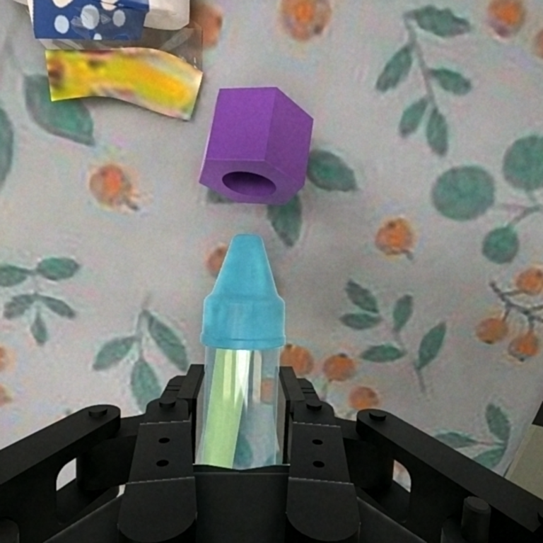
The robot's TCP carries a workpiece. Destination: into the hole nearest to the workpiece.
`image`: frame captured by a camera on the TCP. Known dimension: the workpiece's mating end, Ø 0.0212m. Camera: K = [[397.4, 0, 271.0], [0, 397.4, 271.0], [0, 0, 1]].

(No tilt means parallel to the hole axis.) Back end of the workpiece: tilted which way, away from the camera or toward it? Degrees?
Away from the camera, 10.4°

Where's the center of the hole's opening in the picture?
(249, 184)

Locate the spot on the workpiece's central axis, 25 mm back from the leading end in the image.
(244, 299)

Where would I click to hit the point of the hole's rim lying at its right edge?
(276, 189)

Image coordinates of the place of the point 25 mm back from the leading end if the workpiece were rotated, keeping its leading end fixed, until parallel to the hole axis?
(236, 297)

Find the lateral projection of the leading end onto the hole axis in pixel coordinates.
(240, 234)

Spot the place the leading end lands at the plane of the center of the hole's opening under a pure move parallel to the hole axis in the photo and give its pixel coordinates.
(256, 185)
